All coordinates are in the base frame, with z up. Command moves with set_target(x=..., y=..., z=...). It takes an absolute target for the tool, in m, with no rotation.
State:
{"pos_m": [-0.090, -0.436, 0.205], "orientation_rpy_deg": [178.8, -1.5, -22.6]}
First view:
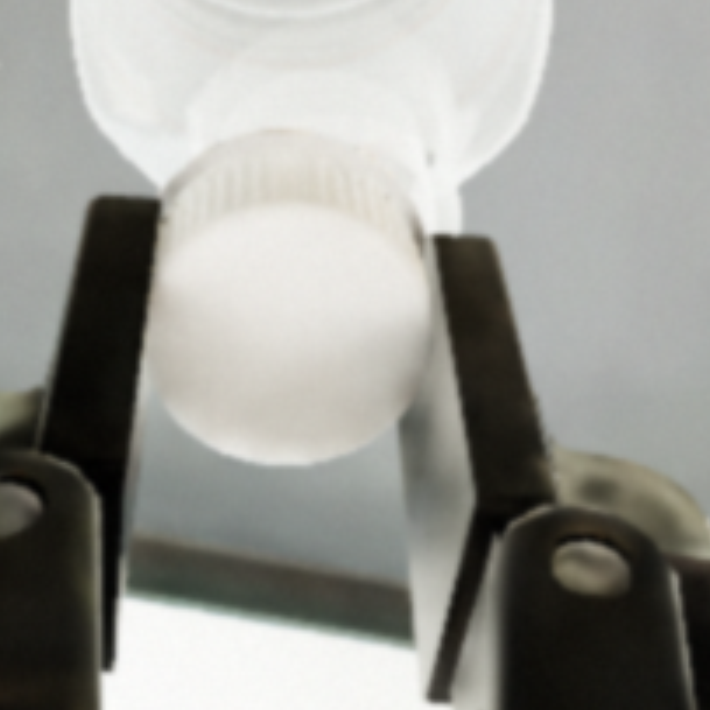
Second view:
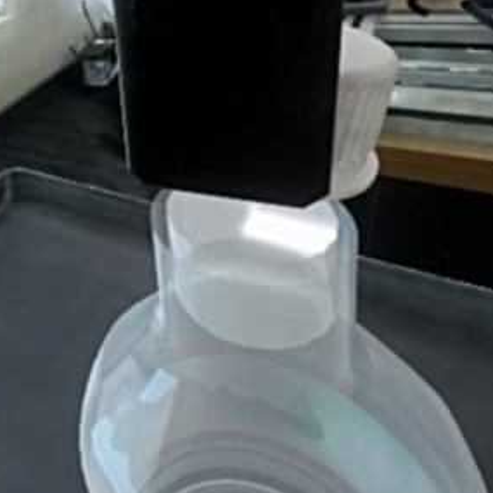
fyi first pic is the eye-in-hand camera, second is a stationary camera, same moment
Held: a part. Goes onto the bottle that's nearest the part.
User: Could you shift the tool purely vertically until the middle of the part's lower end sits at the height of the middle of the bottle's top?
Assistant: set_target(x=-0.090, y=-0.436, z=0.197)

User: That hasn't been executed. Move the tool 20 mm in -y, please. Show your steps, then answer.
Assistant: Now at [-0.090, -0.436, 0.205]
Move by [0.000, -0.020, 0.000]
x: -0.090 + 0.000 = -0.090
y: -0.436 - 0.020 = -0.456
z: 0.205 + 0.000 = 0.205
Answer: set_target(x=-0.090, y=-0.456, z=0.205)
